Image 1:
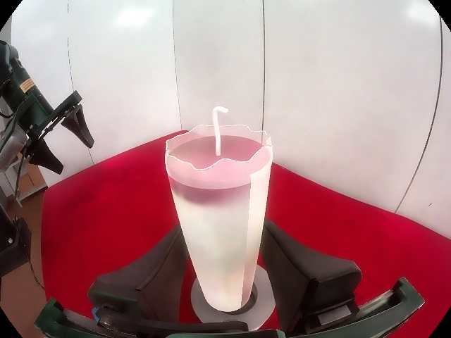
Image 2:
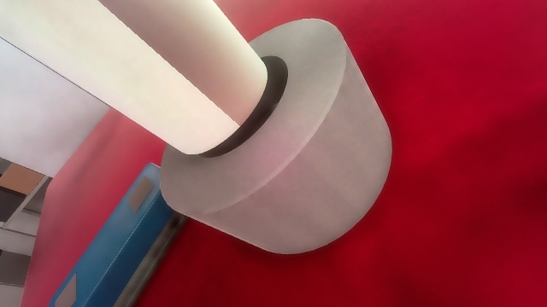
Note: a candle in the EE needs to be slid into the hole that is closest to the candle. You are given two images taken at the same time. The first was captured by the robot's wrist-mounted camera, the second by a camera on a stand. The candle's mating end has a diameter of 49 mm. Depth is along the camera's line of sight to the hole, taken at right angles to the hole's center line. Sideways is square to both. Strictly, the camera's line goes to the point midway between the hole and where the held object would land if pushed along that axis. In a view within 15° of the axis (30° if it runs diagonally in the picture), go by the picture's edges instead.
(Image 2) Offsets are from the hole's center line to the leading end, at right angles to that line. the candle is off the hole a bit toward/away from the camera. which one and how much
away, 5.8 mm

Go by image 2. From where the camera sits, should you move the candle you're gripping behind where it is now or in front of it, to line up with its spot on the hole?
In front

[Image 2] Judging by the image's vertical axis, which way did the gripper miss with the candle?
Down

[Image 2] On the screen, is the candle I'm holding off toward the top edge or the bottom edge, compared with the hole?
bottom

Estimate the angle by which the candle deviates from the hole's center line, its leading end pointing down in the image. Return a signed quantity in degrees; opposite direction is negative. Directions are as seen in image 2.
+1

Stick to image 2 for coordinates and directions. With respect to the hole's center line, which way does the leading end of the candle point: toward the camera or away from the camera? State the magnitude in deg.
1° toward
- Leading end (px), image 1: (227, 291)
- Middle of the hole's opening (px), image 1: (233, 293)
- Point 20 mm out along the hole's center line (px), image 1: (234, 286)
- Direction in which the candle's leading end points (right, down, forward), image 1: [0.03, 0.87, 0.50]
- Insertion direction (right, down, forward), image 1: [0.03, 0.85, 0.52]
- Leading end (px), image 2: (221, 106)
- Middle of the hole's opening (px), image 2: (235, 103)
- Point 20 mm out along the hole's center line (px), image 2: (195, 66)
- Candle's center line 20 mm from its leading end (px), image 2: (182, 71)
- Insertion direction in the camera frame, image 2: [0.58, 0.51, 0.63]
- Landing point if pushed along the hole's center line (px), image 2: (223, 107)
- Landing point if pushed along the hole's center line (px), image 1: (227, 291)
